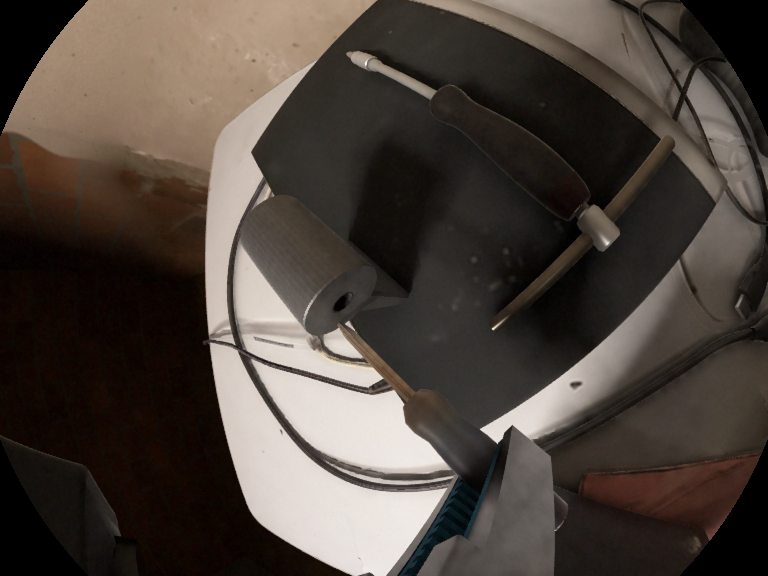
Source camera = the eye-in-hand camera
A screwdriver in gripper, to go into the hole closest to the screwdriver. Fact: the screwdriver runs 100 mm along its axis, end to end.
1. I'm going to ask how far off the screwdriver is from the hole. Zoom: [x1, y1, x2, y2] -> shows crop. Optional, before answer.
[300, 270, 410, 380]
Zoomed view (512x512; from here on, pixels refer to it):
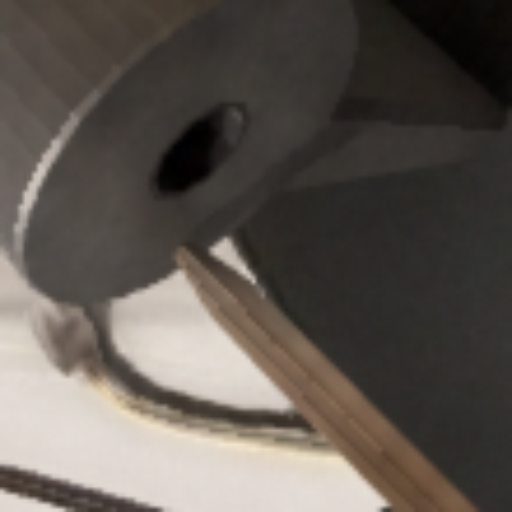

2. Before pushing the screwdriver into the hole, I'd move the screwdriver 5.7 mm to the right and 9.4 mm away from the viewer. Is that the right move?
Not yet. That move goes the wrong way. Tilt the screwdriver's rear end 4 deg away from the viewer, pivoting on its leading end. Move the screwdriver 5.7 mm to the right and 9.4 mm toward the viewer. Then slide it straight in.
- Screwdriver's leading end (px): (180, 246)
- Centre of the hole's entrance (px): (199, 151)
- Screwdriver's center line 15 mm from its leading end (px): (311, 383)
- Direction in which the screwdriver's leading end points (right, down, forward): [-0.68, -0.59, 0.44]
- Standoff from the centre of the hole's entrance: 0.1 mm
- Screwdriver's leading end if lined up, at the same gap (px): (201, 153)
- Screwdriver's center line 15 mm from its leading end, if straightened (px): (313, 388)
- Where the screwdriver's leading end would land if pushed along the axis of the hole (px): (179, 245)
